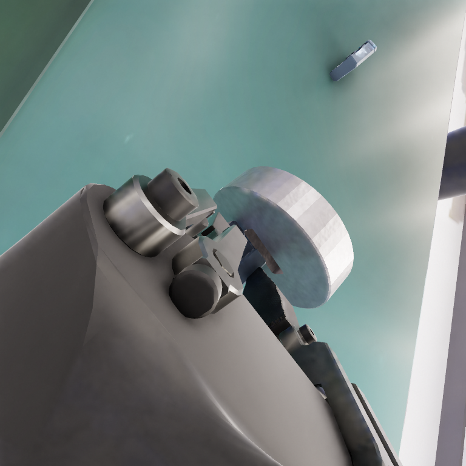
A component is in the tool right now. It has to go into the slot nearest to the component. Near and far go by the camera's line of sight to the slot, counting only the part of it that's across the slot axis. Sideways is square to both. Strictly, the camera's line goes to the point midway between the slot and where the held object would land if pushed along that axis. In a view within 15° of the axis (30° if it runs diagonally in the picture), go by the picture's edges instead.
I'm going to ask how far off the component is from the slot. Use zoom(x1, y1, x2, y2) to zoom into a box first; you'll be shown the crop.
zoom(200, 180, 310, 290)
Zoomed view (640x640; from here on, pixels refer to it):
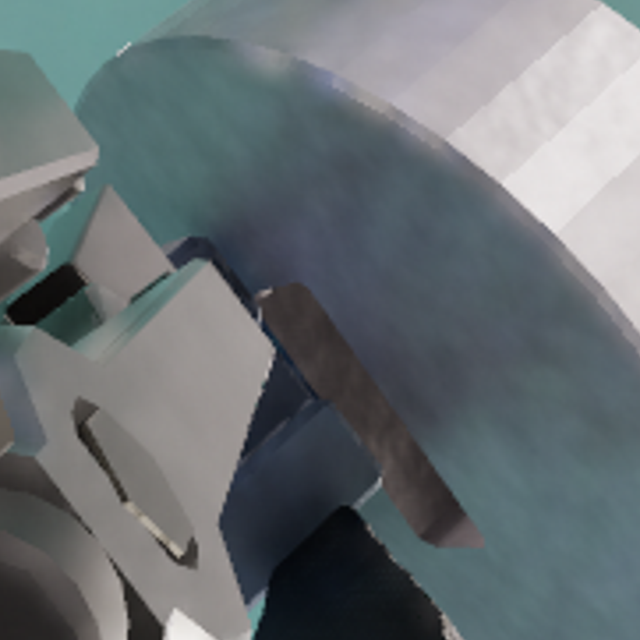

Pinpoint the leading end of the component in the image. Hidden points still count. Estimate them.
(279, 356)

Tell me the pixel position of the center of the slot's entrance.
(366, 419)

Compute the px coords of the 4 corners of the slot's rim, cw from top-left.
(246, 295), (303, 279), (489, 546), (424, 547)

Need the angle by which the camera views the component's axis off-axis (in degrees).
70.5

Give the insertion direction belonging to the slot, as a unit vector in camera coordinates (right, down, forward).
[0.69, -0.59, 0.43]

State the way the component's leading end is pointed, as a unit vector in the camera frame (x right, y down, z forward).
[0.72, -0.62, 0.31]

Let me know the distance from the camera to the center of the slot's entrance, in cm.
16.4 cm

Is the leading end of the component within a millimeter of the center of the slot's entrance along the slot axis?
Yes

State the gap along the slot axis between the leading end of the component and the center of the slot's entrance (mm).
0.9

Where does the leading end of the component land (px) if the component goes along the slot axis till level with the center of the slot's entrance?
(285, 351)

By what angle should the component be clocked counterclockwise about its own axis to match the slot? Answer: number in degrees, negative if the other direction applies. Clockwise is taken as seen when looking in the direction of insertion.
-1.2

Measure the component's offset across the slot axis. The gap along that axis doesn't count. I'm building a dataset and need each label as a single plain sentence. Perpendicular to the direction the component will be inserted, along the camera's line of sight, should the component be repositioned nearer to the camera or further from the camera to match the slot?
It should be repositioned nearer to the camera.

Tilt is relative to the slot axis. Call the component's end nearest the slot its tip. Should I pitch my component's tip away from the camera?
Yes.
